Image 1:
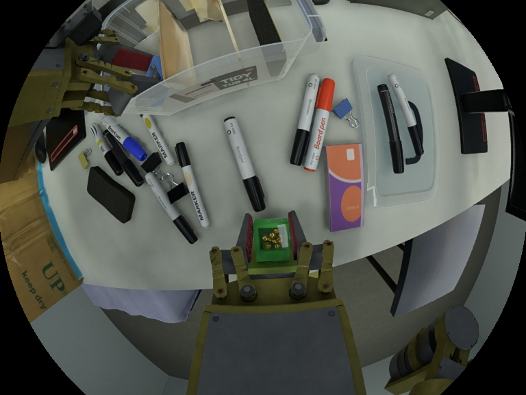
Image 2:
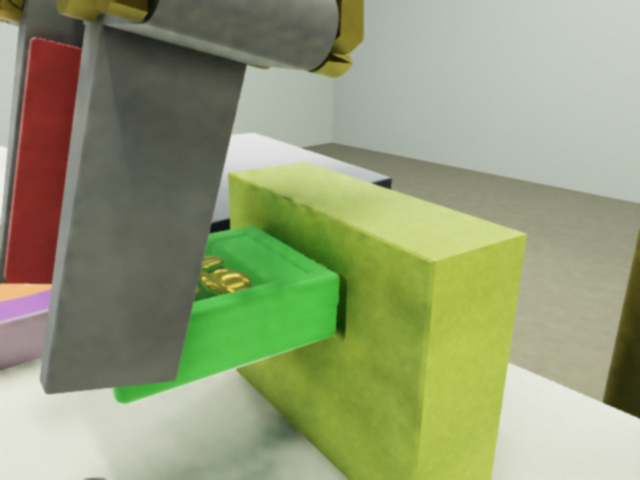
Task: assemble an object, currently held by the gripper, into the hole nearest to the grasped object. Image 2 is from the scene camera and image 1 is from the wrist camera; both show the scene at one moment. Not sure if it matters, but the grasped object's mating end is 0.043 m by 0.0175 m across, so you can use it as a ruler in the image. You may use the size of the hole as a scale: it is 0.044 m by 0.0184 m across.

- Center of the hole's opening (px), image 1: (273, 257)
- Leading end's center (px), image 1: (272, 258)
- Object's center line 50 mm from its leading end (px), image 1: (271, 223)
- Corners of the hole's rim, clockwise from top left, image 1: (257, 254), (288, 252), (290, 260), (256, 262)
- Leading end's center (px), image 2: (293, 275)
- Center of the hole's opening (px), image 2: (296, 281)
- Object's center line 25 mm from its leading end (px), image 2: (207, 296)
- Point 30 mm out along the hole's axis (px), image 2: (193, 310)
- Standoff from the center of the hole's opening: 0.09 cm
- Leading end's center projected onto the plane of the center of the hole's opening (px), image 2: (296, 274)
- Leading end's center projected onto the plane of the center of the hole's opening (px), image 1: (272, 258)
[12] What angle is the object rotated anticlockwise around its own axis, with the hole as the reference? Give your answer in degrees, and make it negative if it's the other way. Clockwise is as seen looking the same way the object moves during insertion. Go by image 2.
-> -1
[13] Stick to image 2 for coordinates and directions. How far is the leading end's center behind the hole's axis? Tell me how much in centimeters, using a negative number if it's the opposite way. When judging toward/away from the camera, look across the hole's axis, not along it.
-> -0.12
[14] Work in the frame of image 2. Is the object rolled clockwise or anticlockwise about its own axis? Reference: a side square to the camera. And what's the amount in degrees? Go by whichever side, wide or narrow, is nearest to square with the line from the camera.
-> Clockwise, 28°
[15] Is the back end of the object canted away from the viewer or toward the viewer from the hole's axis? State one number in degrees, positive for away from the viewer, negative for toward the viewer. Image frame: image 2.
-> 1
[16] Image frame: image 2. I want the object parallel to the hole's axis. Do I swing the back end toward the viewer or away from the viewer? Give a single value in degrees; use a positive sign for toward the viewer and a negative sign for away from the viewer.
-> 1
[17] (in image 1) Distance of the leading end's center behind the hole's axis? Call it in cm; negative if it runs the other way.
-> -0.23
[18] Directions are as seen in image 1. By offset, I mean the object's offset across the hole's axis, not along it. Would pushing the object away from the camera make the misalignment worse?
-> No
